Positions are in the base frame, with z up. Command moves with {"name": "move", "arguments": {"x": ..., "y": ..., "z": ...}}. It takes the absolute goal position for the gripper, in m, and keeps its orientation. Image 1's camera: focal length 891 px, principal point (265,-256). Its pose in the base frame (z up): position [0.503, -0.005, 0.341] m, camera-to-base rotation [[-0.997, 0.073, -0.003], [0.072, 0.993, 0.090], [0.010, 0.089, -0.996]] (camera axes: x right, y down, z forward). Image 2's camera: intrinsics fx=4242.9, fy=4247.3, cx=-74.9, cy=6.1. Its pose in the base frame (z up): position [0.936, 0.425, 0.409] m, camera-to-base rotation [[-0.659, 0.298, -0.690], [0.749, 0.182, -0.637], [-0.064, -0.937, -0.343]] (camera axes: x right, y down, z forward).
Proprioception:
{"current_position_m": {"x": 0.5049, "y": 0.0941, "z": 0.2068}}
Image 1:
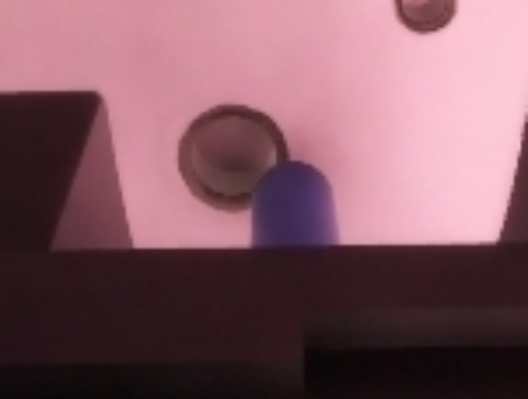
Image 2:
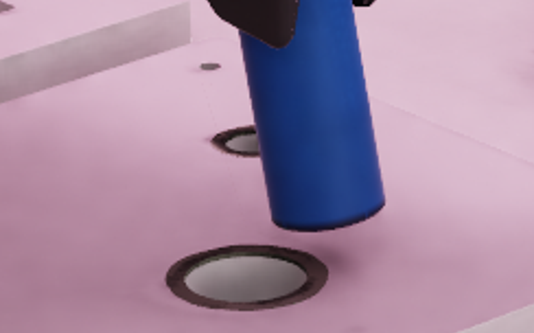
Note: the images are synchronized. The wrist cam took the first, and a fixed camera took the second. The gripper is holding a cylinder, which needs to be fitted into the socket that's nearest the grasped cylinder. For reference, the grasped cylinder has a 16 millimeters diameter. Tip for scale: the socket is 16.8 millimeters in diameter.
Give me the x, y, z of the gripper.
{"x": 0.5049, "y": 0.0941, "z": 0.2068}
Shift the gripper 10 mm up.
{"name": "move", "arguments": {"x": 0.5049, "y": 0.0941, "z": 0.2168}}
